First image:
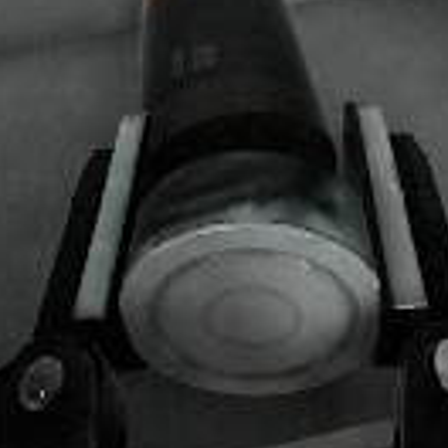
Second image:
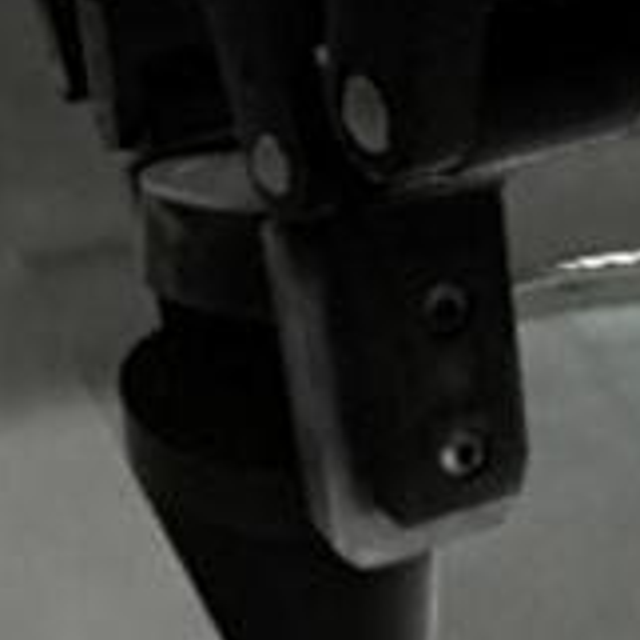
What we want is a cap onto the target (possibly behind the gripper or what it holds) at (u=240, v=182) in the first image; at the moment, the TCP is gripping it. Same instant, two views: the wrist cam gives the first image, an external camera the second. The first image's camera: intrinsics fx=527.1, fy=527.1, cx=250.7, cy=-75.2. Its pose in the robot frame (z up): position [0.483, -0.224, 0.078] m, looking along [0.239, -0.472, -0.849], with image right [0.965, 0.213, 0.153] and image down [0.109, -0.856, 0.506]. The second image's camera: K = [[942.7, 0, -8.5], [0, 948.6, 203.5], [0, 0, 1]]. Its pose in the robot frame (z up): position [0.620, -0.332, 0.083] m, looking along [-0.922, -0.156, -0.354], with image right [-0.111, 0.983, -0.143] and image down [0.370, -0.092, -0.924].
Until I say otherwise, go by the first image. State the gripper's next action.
Tilt the cap's tail end 8.7 degrees to the right and 8.1 degrees further from the camera, pivoting on its leading end. Move the cap 0.8 mm to the left and 4.3 mm further from the camera. Then slide it straight on.
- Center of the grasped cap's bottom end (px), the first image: [252, 238]
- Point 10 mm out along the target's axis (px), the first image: [247, 232]
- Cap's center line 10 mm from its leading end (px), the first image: [252, 299]
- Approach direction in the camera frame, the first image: [-0.15, -0.51, 0.85]
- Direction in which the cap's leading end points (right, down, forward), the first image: [0.01, -0.40, 0.92]
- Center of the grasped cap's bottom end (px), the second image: [303, 275]
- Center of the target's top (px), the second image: [272, 373]
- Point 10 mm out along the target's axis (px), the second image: [269, 305]
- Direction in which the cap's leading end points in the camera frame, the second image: [0.03, 0.98, 0.19]
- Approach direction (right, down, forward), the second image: [0.14, 0.92, 0.35]
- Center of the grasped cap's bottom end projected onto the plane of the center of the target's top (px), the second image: [306, 369]
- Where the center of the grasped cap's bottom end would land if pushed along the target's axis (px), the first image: [241, 168]
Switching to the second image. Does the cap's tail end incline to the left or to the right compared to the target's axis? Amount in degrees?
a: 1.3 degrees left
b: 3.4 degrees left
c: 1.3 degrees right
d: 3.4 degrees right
d
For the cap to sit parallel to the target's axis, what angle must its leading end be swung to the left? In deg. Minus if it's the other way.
-3.4
